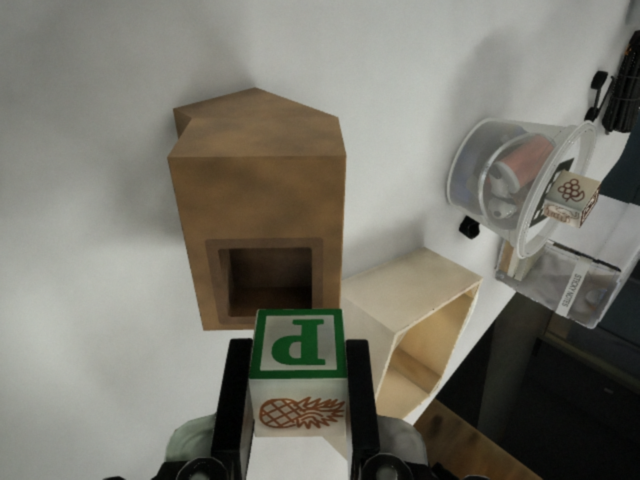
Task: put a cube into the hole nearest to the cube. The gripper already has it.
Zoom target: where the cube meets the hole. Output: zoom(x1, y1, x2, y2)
zoom(170, 230, 420, 480)
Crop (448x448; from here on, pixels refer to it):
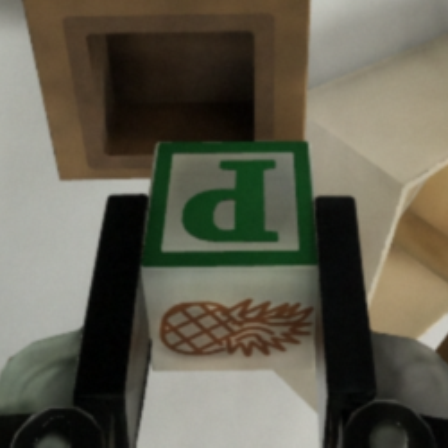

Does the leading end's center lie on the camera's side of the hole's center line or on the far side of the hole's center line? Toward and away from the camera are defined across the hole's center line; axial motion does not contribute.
Far side

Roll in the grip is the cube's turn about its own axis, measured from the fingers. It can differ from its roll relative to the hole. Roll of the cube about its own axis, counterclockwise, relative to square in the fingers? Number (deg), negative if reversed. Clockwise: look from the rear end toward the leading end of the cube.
0

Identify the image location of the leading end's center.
[235, 192]

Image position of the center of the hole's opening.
[175, 96]

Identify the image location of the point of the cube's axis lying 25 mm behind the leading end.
[232, 301]

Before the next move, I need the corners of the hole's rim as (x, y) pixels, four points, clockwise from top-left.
[85, 33], [253, 30], [254, 152], [104, 155]

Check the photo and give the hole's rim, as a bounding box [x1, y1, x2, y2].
[85, 30, 254, 155]

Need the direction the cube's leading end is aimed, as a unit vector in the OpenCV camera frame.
[-0.02, -0.57, 0.82]

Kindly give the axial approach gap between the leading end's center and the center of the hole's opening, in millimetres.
16.8 mm

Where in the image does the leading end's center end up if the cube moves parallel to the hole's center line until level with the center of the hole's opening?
[235, 135]

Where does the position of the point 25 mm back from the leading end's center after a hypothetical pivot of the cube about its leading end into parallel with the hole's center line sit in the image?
[234, 300]
